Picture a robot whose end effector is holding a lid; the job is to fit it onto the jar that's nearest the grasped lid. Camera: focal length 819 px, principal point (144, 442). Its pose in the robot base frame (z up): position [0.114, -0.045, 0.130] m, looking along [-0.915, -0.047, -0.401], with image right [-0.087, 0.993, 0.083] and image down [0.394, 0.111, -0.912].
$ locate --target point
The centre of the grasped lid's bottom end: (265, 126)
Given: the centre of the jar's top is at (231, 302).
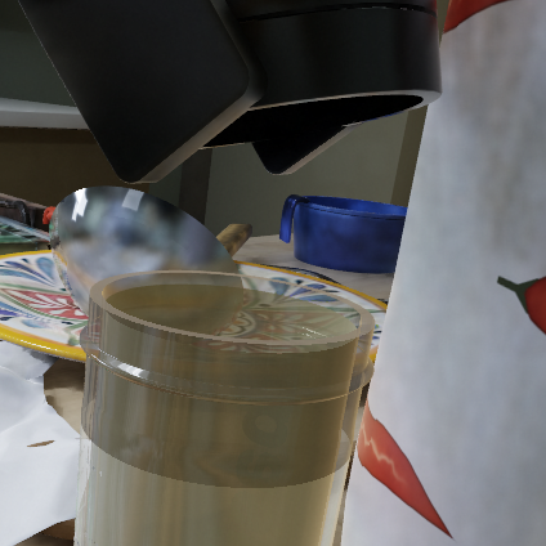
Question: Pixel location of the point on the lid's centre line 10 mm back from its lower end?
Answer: (259, 55)
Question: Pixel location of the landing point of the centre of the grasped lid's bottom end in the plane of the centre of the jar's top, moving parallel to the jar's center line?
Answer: (242, 297)
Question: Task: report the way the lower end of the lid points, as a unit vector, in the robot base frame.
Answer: [0.14, 0.22, -0.96]
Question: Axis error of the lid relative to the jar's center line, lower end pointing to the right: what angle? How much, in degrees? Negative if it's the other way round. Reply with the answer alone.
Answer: 13
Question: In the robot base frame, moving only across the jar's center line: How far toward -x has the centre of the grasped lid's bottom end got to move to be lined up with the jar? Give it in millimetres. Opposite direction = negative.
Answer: -4
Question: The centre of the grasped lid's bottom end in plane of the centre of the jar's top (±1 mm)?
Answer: no
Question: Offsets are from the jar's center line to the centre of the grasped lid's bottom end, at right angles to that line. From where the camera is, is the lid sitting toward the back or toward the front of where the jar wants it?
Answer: back
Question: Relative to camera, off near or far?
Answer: Far
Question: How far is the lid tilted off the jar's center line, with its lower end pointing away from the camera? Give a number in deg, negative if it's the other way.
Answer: -8
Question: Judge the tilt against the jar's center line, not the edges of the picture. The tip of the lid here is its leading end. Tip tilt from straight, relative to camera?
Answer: 8° toward the camera.
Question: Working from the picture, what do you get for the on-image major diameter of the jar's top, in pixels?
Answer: 287 px
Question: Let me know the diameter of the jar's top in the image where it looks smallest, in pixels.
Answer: 67 px
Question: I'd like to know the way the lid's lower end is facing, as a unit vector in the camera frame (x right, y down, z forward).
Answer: [0.13, 0.96, 0.25]
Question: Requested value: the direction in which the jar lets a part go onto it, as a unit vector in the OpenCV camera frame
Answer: [-0.08, 0.91, 0.40]
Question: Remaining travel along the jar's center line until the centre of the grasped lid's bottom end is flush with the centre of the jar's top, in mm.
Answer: 27 mm
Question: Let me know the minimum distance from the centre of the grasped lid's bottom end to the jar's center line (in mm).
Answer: 4 mm
